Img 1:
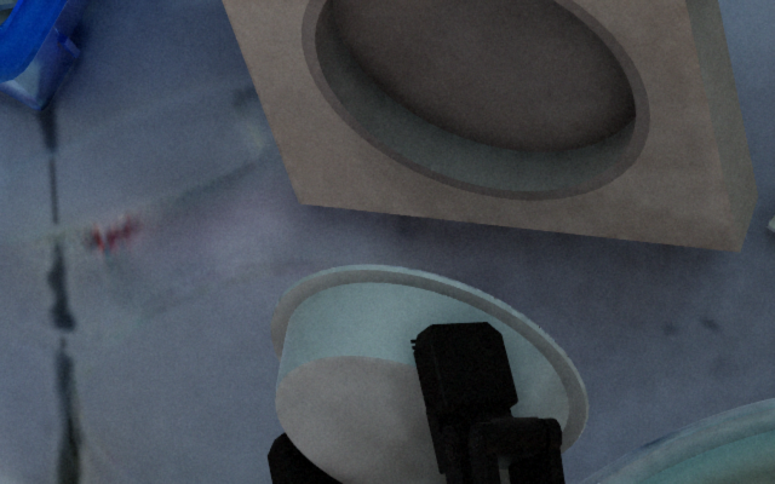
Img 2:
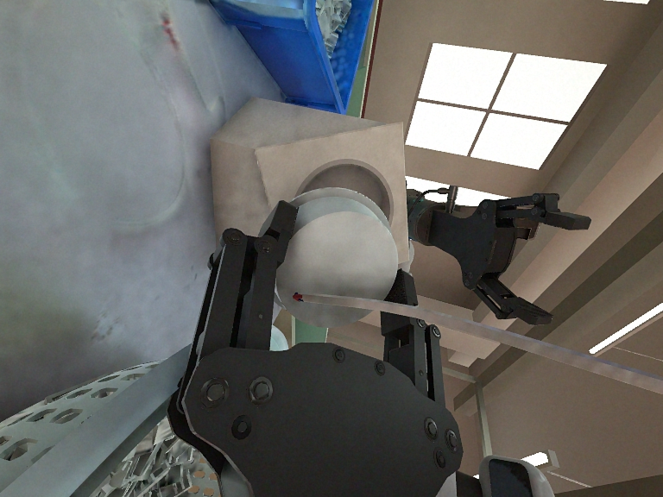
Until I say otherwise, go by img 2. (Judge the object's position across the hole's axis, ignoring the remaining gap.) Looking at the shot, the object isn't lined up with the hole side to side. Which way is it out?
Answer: Left
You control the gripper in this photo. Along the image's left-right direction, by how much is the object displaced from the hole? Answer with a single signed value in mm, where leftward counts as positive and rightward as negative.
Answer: +29.9 mm
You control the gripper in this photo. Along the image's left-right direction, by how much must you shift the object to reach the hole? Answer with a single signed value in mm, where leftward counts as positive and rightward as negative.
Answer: -29.9 mm
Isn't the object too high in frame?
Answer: No
